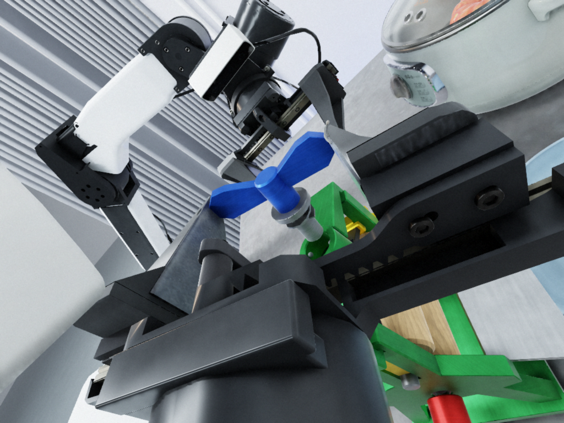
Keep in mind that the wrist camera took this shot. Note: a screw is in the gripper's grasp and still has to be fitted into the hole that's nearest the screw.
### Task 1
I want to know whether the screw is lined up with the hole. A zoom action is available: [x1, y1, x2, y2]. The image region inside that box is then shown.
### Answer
[260, 180, 390, 310]
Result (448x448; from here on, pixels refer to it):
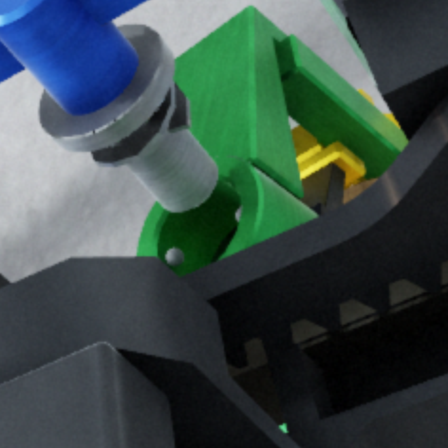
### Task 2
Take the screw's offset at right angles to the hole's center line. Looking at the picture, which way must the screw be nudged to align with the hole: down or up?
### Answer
Down
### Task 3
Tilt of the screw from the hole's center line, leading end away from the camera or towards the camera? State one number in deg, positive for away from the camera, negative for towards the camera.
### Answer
+5
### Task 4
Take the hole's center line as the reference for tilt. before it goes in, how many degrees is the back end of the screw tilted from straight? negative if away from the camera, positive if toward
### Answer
+5°
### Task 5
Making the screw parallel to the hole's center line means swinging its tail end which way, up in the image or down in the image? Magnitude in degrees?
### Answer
11° down
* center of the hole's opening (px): [194, 226]
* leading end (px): [192, 188]
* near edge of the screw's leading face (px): [211, 202]
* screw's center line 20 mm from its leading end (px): [132, 118]
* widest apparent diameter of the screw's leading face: 68 px
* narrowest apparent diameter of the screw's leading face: 45 px
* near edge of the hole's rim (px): [224, 248]
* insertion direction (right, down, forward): [0.72, 0.51, 0.48]
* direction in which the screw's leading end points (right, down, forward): [0.56, 0.62, 0.55]
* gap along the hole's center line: 5 mm
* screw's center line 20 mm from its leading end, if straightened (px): [113, 132]
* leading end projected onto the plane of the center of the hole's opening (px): [212, 203]
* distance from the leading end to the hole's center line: 5 mm
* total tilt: 12°
